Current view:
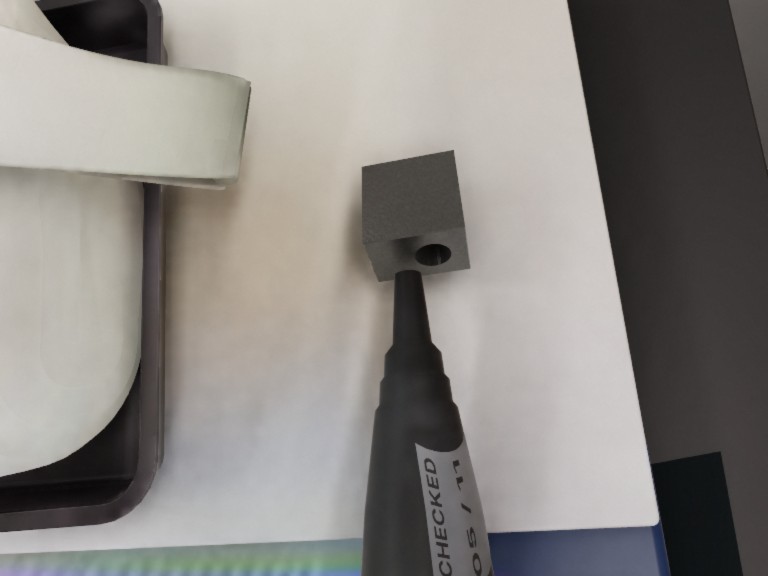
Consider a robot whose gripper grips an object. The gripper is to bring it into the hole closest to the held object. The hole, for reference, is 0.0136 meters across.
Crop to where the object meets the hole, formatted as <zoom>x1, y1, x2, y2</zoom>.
<zoom>320, 230, 490, 400</zoom>
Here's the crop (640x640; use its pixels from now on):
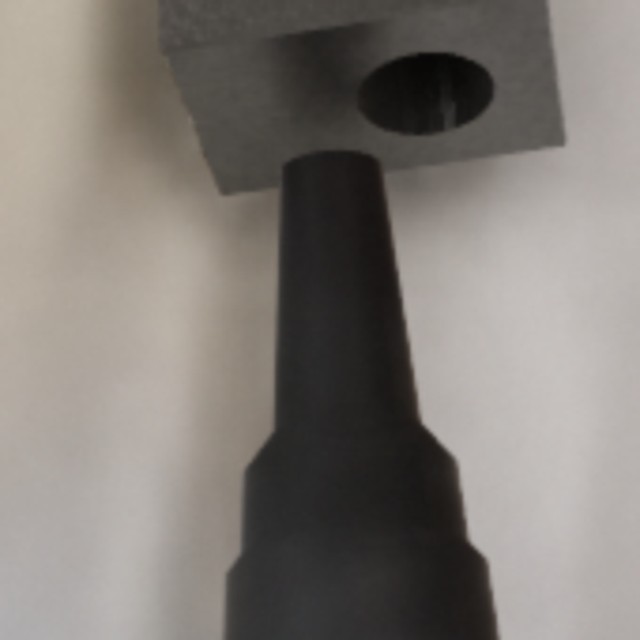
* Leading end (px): (331, 168)
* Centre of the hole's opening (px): (425, 94)
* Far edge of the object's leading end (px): (333, 186)
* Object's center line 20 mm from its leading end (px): (343, 366)
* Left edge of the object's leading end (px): (279, 172)
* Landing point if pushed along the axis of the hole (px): (327, 120)
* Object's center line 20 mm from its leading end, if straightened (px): (343, 347)

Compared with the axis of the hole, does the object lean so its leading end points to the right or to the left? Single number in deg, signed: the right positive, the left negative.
0.7

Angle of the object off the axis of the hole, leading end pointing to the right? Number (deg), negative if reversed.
0.7

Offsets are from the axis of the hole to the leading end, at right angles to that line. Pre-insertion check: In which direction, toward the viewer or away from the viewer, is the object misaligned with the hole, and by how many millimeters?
Away from the viewer, 3 mm

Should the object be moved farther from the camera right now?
No

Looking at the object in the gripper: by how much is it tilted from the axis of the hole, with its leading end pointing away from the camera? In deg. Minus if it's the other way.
-13.7

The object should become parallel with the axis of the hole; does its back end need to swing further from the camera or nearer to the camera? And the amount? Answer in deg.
13.7° nearer
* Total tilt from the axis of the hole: 13.7°
